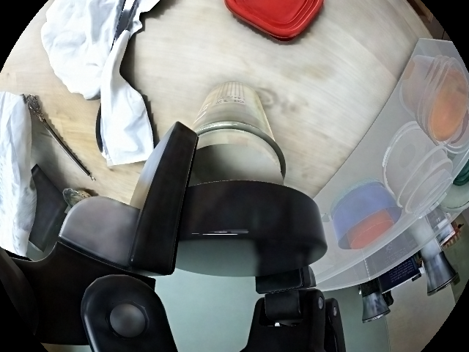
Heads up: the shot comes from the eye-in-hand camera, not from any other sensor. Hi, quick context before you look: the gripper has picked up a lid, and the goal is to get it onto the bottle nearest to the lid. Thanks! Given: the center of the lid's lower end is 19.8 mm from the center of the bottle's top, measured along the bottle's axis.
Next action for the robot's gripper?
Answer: Swing the lid's rear end 8 deg to the near side, pivoting on its leading end. Shift the lid 0.41 cm left and 0.41 cm to the far side. Then push it straight on.

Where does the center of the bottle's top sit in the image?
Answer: x=227, y=192

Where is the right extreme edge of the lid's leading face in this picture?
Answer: x=312, y=228

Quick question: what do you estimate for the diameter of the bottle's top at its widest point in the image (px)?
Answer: 112

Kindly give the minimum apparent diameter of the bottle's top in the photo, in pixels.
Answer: 80

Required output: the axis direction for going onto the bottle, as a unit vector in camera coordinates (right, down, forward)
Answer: [0.01, -0.66, 0.75]

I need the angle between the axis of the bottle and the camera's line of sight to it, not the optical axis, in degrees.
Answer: 47

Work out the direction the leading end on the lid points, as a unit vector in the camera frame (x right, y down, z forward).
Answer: [0.01, -0.76, 0.65]

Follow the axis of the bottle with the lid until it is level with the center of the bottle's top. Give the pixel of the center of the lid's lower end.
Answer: x=238, y=185

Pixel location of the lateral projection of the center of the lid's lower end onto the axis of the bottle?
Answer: x=225, y=236

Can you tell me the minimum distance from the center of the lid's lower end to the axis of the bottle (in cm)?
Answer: 0.58

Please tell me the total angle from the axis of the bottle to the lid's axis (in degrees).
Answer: 8
